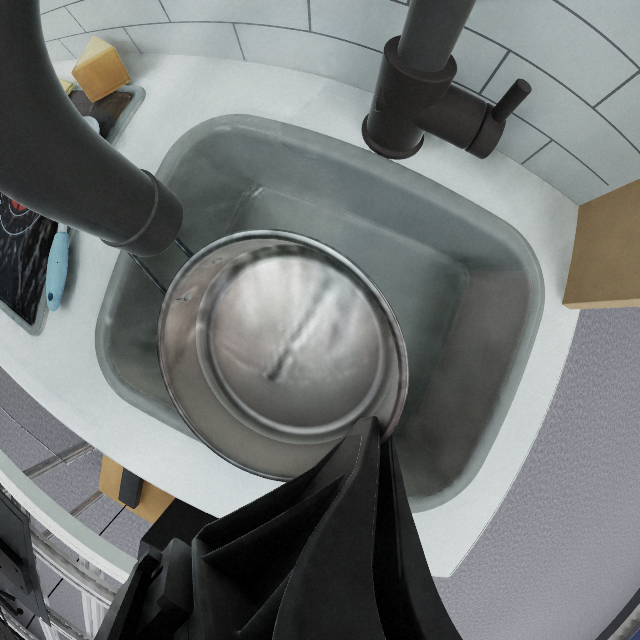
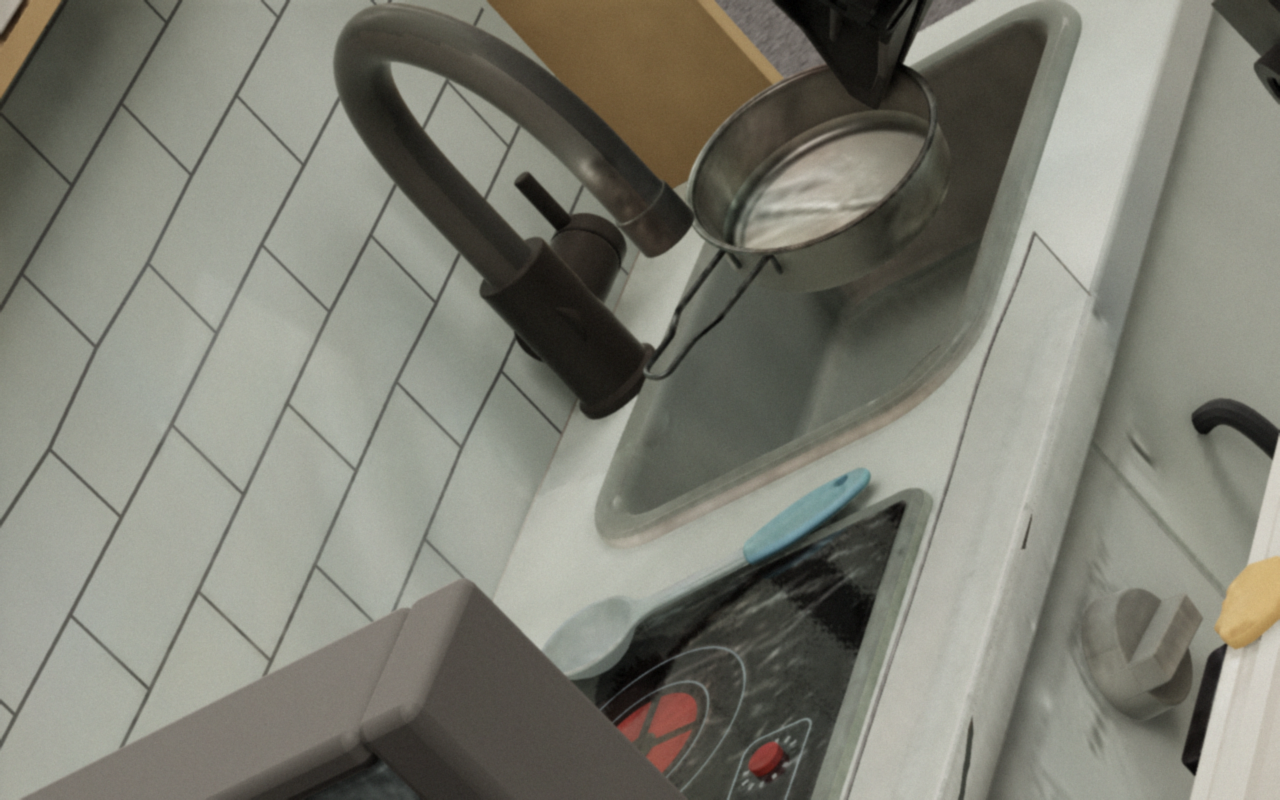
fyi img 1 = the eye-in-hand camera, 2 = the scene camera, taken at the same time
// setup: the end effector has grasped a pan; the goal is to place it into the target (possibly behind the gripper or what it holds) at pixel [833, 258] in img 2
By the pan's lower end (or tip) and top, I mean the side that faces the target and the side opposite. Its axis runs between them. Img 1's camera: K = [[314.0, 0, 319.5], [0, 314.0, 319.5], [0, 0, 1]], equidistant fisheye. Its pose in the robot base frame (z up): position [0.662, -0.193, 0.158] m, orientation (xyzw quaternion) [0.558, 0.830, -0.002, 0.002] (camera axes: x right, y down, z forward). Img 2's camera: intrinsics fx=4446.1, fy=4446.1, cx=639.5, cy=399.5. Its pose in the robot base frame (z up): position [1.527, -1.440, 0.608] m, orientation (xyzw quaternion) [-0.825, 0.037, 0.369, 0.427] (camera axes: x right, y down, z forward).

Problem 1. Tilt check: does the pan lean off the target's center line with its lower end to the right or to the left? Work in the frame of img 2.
left

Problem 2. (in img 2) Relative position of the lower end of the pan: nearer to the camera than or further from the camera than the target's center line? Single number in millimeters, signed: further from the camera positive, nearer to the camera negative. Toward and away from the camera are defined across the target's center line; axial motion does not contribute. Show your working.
Lower end at (841, 209), target at (833, 258)
Gap along the axis ≈ 18.6 mm
Pushed straight in, it lands at (873, 245)
Its miss has a component of 17.2 px nearer to the camera
Scale that way ≈ 1.01 px/mm
Offset = 17.2 / 1.01 = 17.0 mm
Answer: -17.0

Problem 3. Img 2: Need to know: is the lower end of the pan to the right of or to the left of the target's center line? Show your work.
Lower end at (841, 209), target at (833, 258)
Gap along the axis ≈ 18.6 mm
Pushed straight in, it lands at (873, 245)
Its miss has a component of 39.0 px to the right
Scale that way ≈ 2.74 px/mm
Offset = 39.0 / 2.74 = 14.2 mm
Answer: right

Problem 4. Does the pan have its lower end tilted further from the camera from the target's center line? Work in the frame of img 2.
yes
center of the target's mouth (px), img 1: (321, 309)
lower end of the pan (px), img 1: (289, 349)
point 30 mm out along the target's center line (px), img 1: (321, 307)
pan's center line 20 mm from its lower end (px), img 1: (272, 365)
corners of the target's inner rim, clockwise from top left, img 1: (201, 116), (546, 257), (443, 511), (95, 366)
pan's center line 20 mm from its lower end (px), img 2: (819, 171)
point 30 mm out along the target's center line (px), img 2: (781, 201)
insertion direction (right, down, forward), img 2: [0.64, 0.68, 0.36]
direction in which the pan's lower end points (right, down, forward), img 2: [0.43, 0.67, 0.61]
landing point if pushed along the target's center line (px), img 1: (293, 345)

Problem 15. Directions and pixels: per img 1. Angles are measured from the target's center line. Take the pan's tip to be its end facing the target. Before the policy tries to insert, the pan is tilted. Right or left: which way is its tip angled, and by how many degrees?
Right, 13 degrees

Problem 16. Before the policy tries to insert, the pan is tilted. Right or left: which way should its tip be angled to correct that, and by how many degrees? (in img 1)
Left, 13 degrees
